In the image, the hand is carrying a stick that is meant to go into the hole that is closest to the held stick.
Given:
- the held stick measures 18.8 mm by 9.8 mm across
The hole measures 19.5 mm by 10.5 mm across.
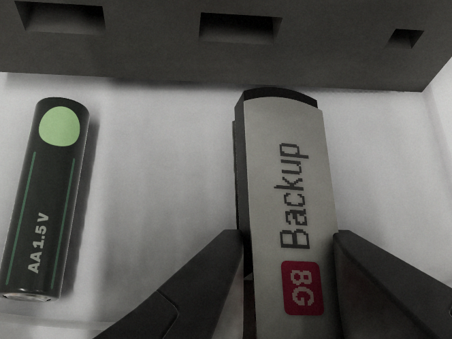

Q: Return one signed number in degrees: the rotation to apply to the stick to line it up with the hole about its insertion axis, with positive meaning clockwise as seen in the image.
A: -10
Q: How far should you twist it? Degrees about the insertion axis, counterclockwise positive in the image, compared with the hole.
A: +10
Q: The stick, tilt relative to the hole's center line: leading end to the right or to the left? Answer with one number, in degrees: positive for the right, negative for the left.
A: -1
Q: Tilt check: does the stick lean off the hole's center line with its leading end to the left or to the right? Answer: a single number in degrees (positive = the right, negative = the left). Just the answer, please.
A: -1
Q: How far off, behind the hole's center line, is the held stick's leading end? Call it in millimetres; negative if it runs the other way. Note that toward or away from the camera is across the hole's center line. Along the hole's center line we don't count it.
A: 5.2
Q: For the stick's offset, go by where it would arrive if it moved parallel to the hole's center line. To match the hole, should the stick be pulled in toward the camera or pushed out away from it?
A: Pulled in
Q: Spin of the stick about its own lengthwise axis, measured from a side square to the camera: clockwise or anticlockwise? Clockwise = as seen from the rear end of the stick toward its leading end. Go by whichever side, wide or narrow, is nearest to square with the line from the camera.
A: Clockwise
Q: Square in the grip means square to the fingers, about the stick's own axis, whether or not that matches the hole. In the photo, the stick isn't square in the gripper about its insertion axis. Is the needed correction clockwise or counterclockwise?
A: Counterclockwise
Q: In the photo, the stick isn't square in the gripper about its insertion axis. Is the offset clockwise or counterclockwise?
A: Clockwise
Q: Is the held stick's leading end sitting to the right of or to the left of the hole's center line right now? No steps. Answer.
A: Right
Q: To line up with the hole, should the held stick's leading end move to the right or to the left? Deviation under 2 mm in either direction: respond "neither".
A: Left
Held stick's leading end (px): (274, 96)
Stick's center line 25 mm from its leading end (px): (283, 194)
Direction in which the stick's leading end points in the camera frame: [-0.03, -0.89, 0.46]
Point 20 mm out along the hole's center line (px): (241, 99)
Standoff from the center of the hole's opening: 16.5 mm
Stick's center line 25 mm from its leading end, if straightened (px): (281, 195)
